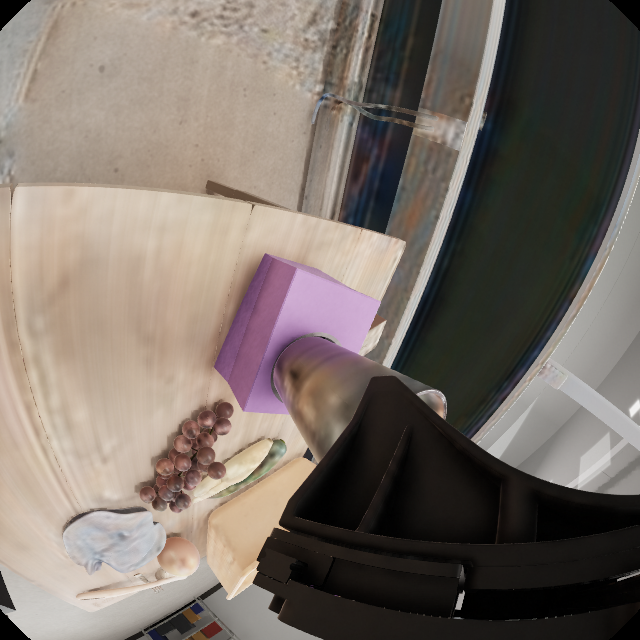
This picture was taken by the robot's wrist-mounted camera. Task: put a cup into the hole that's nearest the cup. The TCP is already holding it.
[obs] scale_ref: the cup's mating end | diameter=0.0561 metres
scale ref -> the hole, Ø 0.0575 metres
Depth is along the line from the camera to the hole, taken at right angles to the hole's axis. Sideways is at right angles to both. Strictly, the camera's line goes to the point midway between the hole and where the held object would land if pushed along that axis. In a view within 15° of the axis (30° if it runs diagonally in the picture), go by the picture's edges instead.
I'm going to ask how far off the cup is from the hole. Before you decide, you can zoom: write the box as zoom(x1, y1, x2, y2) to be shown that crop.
zoom(210, 300, 360, 450)
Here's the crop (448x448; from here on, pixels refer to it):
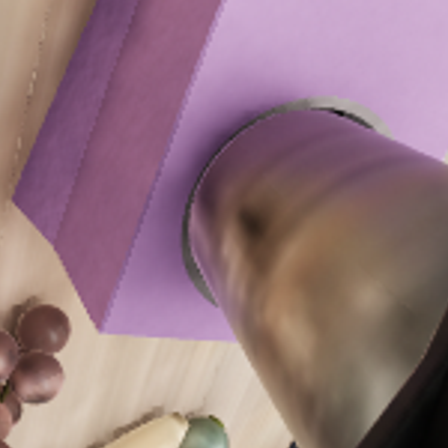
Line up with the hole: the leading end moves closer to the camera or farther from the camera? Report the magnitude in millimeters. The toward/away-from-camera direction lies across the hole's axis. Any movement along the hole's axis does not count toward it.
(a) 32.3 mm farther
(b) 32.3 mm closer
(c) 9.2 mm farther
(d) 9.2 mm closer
c
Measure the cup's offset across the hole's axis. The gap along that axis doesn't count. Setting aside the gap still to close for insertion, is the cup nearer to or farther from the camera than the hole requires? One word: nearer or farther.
nearer
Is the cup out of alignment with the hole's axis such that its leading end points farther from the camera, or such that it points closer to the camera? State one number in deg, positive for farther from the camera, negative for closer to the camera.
-1
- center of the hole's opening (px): (298, 213)
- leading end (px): (281, 202)
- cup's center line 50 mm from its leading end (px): (402, 314)
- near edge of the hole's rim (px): (232, 148)
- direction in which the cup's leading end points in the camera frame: [-0.53, -0.34, 0.78]
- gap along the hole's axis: 3.1 mm
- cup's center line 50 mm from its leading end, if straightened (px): (398, 316)
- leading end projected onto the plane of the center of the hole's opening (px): (275, 196)
